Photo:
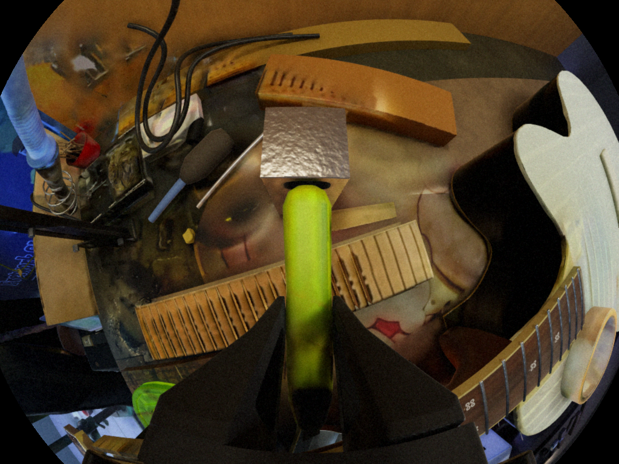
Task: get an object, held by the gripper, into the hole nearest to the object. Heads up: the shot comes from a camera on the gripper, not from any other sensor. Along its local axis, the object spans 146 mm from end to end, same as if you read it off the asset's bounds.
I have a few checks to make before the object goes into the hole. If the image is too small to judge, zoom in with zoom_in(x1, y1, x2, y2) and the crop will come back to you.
zoom_in(220, 100, 480, 360)
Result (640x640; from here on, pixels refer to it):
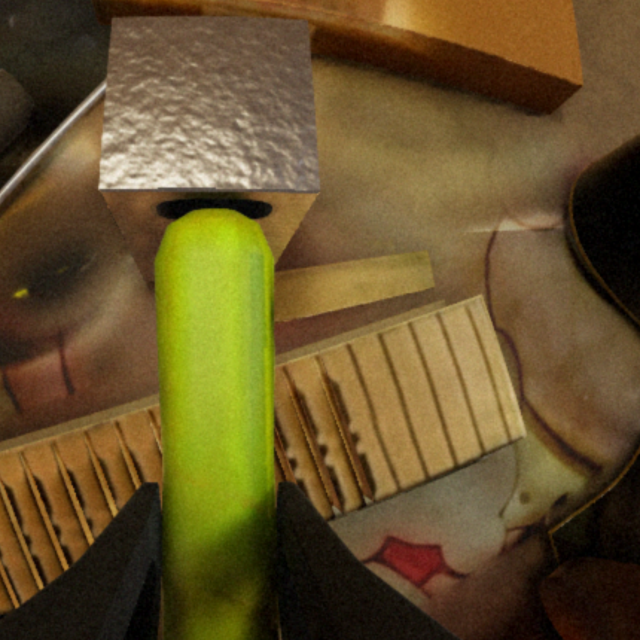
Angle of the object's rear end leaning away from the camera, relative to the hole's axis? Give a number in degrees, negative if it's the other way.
-1
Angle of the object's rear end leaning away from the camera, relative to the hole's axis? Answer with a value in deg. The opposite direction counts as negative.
-1
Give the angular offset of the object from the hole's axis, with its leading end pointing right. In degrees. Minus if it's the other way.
-1
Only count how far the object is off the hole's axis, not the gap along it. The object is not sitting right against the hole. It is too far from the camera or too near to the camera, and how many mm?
Too near to the camera, by 4.2 mm.
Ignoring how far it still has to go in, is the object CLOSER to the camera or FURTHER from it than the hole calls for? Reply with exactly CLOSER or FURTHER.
CLOSER
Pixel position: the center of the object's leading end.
(213, 214)
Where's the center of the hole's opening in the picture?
(214, 210)
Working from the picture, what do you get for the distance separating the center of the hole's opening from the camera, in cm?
12.4 cm
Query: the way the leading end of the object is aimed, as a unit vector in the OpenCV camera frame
[-0.02, -0.99, 0.13]
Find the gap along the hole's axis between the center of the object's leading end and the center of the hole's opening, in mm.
2.4
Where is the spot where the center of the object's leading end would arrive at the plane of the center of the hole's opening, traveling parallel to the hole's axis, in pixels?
(213, 204)
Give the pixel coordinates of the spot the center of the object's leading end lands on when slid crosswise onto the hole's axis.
(214, 220)
